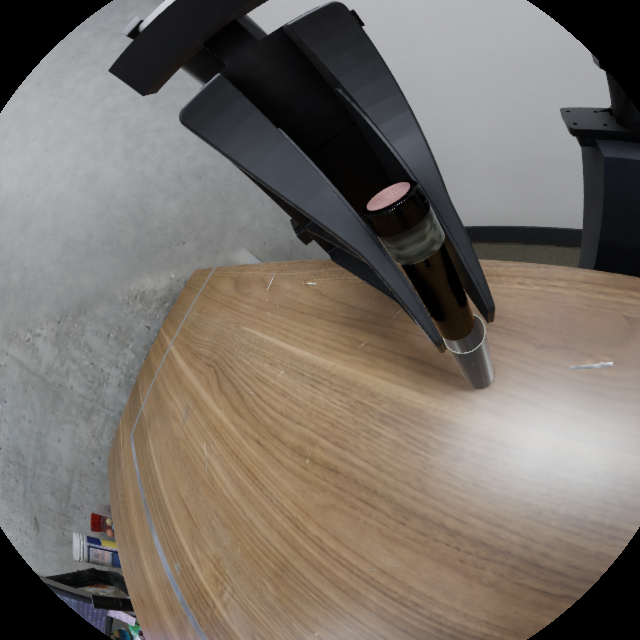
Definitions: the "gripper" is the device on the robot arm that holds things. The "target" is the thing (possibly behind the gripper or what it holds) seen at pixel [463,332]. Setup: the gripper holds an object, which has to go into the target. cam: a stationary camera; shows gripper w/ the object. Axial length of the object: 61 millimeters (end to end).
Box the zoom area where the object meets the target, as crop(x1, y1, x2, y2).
crop(300, 210, 490, 400)
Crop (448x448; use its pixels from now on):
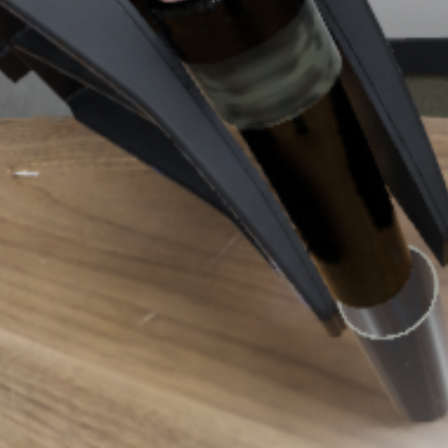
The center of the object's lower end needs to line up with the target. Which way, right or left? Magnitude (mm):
Right, 1.5 mm
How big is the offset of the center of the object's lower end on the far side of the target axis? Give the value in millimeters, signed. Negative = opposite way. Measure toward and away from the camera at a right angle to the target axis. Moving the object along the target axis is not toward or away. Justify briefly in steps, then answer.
Bottom at (369, 271), target at (386, 288)
Gap along the axis ≈ 3.8 mm
Pushed straight in, it lands at (374, 281)
Its miss has a component of 11.5 px away from the camera
Scale that way ≈ 4.9 px/mm
Offset = 11.5 / 4.9 = 2.3 mm
Final answer: +2.3
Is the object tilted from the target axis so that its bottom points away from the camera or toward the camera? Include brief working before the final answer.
If it were straight, the object would be seen about 31° from end-on
It's seen about 41° from end-on
Its tail end leans 41 - 31 = 10° away from the camera, so its bottom points toward the camera
Final answer: Toward
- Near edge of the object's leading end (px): (383, 305)
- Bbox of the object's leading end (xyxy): [328, 236, 412, 310]
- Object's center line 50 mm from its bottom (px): (249, 34)
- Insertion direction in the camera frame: [0.61, 0.48, 0.63]
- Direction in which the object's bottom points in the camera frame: [0.61, 0.61, 0.51]
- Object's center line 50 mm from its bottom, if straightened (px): (265, 68)
